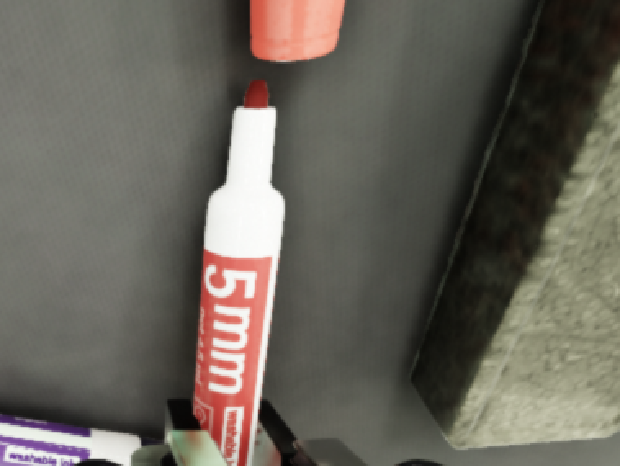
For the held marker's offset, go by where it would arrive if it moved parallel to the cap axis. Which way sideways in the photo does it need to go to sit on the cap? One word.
right
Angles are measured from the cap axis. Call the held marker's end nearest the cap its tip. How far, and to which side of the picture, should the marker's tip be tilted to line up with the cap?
2.9° to the left
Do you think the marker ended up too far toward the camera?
No
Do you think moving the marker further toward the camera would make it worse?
No
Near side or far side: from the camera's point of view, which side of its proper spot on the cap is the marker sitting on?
Far side
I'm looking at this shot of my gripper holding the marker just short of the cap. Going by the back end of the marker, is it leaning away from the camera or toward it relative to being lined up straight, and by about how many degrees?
Toward the camera, 14.3°
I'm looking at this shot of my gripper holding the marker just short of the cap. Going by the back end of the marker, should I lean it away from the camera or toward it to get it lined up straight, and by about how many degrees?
Away from the camera, 14.3°
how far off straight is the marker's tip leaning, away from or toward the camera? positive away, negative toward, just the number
+14.3°
